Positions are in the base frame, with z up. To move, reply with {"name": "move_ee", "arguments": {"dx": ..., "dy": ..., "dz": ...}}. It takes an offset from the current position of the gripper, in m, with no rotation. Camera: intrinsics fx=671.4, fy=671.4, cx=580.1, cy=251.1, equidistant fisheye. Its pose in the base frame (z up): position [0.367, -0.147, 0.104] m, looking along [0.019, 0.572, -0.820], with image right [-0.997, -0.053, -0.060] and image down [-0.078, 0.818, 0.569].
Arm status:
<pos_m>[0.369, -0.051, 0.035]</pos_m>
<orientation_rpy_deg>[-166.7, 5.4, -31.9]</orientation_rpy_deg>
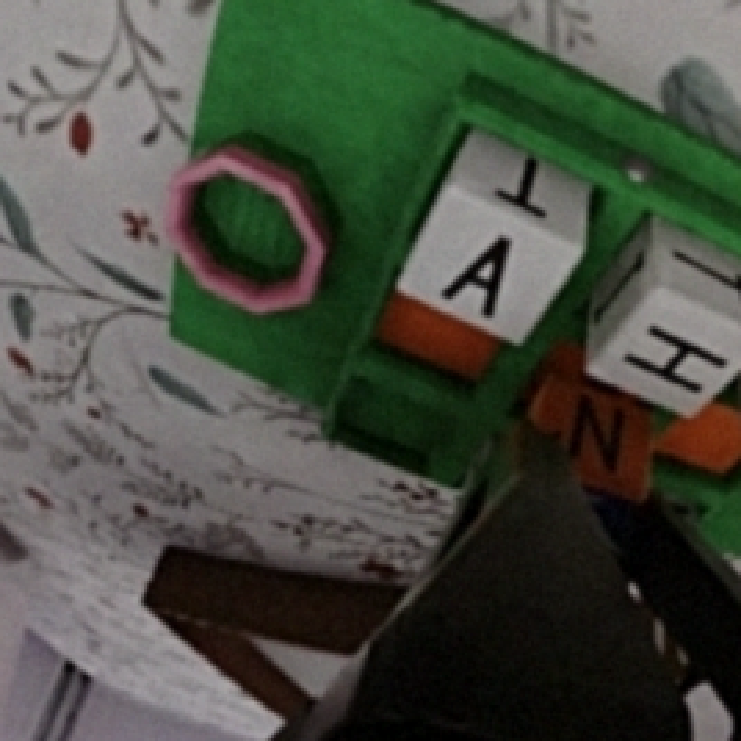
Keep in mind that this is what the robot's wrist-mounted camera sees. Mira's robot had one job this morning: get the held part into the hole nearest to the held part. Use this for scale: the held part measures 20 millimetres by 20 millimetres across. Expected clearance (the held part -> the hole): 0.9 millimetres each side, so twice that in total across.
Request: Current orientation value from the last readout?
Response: [-166.7, 5.4, -31.9]
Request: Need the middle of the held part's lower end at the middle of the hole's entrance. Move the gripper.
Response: {"name": "move_ee", "arguments": {"dx": 0.000, "dy": 0.000, "dz": -0.006}}
